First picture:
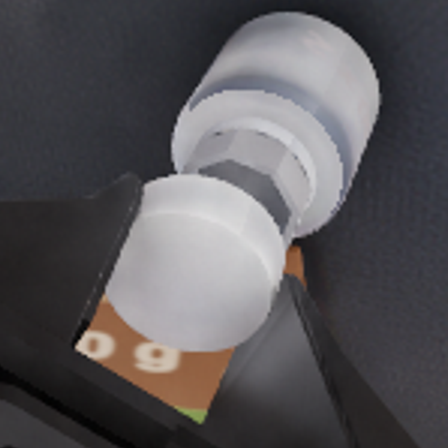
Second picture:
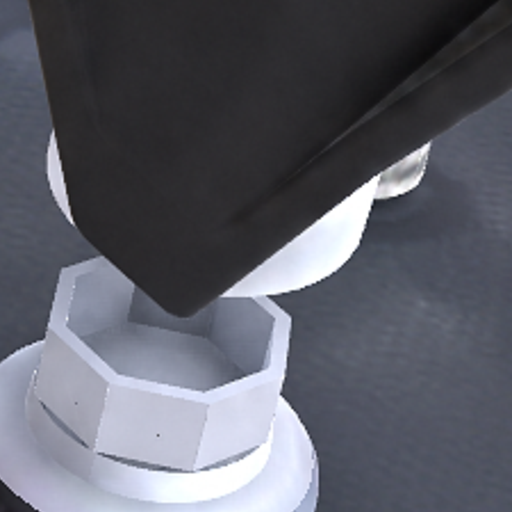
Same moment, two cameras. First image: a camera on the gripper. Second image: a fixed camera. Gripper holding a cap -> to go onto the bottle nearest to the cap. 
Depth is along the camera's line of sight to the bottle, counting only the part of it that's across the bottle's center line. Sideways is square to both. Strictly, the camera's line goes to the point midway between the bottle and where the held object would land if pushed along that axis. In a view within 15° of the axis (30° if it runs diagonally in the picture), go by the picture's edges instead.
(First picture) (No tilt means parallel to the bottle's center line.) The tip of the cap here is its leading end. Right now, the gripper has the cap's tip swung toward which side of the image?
Left
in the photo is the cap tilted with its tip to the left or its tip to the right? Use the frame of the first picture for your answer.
left
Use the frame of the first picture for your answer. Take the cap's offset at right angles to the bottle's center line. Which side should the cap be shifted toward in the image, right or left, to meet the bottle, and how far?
Right, 2 mm
